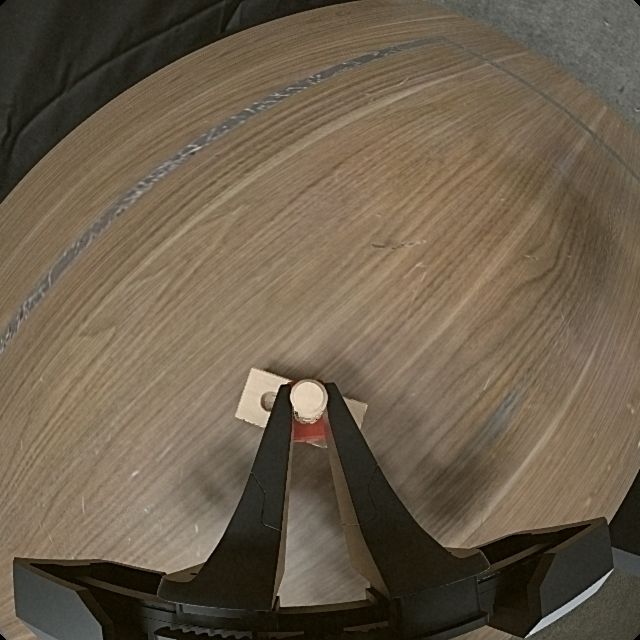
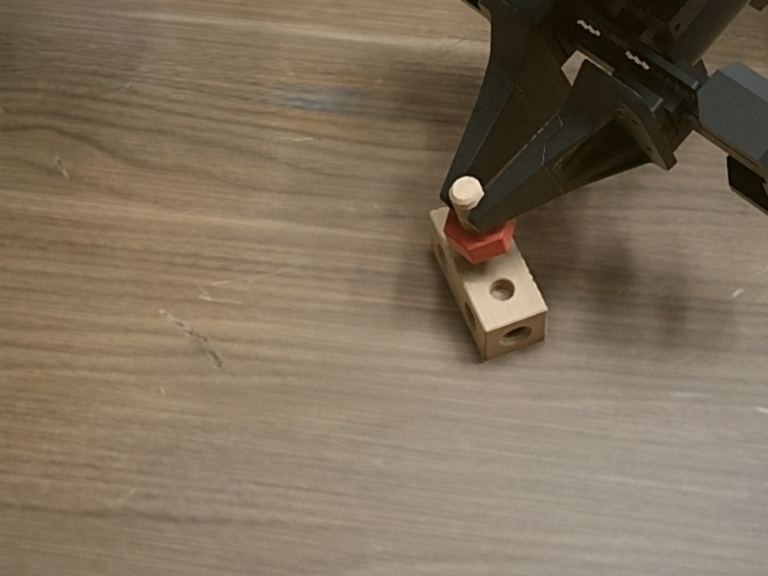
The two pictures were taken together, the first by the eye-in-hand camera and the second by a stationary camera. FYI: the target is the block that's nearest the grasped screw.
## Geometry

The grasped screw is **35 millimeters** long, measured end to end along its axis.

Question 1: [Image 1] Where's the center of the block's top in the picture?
[299, 411]
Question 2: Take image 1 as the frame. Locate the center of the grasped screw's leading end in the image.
[306, 414]
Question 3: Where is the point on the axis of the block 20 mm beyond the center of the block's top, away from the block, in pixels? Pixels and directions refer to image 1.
[294, 411]
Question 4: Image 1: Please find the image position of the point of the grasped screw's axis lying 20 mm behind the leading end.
[307, 404]
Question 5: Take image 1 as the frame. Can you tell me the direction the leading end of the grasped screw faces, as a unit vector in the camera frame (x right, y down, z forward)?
[-0.07, 0.46, 0.88]
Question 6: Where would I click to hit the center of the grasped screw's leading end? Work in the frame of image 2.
[482, 233]
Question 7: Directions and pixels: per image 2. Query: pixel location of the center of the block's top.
[487, 259]
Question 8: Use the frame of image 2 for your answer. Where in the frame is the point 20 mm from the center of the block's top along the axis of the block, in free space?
[487, 232]
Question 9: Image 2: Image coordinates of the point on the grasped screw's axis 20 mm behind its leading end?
[472, 208]
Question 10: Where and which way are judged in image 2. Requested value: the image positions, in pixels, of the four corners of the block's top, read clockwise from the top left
[428, 210], [489, 189], [548, 309], [485, 332]
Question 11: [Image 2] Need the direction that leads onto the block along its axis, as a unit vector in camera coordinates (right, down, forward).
[0.05, 0.49, 0.87]
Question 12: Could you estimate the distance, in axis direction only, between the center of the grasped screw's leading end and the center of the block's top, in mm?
12.8 mm
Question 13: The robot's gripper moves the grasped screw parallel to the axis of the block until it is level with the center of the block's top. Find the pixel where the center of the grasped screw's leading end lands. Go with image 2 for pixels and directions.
[482, 250]
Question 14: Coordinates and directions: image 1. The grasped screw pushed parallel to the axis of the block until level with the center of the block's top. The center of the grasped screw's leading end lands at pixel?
[308, 414]
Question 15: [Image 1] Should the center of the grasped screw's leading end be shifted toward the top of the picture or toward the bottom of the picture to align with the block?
Up
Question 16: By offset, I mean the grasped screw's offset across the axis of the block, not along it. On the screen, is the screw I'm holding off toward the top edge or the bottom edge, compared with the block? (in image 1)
bottom
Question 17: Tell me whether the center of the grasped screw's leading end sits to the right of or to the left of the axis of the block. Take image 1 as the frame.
Right
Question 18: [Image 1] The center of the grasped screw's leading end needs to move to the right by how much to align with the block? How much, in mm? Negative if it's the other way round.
-4.1
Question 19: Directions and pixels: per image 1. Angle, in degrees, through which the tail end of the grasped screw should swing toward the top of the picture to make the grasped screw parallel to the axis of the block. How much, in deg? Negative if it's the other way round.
-10
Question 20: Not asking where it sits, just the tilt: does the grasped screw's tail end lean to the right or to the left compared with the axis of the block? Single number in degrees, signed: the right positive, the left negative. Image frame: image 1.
6
